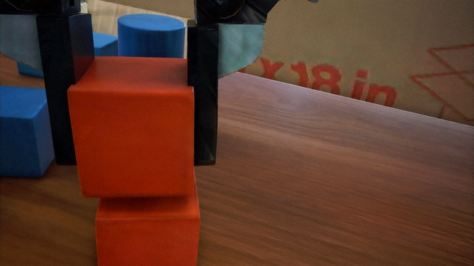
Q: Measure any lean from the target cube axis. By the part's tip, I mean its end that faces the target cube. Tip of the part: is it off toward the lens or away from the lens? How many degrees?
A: Toward the lens, 3°
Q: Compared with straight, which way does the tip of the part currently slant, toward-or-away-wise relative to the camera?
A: Toward the camera
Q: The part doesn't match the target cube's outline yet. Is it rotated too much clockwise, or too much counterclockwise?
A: It's rotated too much clockwise.
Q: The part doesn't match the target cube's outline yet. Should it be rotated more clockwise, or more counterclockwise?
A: It should be rotated more counterclockwise.
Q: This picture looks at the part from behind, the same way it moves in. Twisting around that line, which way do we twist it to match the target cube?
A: Counterclockwise.
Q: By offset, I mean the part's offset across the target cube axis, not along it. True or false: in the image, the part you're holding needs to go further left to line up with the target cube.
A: False
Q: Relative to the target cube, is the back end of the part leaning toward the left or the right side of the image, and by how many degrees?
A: Toward the left side, 3 degrees
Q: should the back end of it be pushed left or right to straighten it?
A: right
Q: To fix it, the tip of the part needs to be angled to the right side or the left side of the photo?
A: It needs to be angled to the left side.
